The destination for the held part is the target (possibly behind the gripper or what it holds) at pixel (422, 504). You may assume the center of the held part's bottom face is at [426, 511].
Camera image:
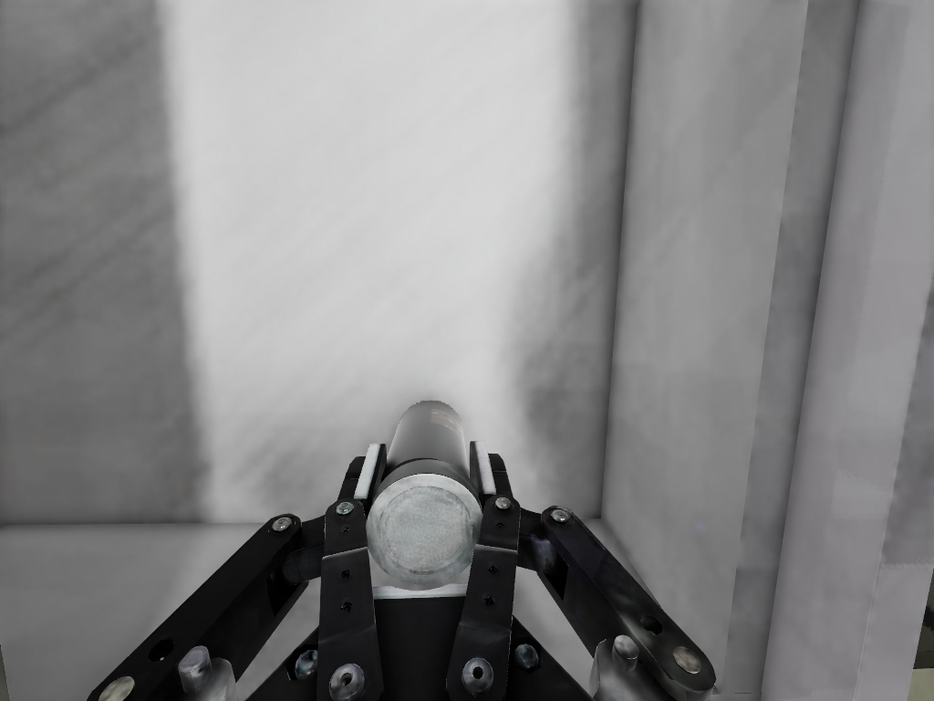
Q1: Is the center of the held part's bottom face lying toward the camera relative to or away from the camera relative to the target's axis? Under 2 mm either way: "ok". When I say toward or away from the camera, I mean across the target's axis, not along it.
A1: toward
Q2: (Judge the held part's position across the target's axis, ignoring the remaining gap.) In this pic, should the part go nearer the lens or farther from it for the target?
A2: Farther
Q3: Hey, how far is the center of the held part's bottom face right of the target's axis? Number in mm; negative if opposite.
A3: 1.9
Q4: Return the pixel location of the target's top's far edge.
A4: [418, 550]
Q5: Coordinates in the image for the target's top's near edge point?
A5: [427, 457]
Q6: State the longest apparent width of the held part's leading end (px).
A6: 109 px
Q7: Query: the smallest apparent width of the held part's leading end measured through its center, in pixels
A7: 101 px
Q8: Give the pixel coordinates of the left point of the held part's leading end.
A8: [371, 507]
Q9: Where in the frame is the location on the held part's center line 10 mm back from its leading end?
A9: [425, 526]
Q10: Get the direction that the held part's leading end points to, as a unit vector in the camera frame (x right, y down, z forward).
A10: [-0.05, -0.12, 0.99]
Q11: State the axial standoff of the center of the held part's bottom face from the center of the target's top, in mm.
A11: 12.7 mm
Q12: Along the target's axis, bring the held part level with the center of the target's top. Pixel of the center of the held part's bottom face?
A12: [428, 494]
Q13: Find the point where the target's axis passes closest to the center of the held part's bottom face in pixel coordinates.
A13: [420, 522]
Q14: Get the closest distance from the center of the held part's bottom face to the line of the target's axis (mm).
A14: 5.1 mm
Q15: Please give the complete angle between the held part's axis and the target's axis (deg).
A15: 1 degree
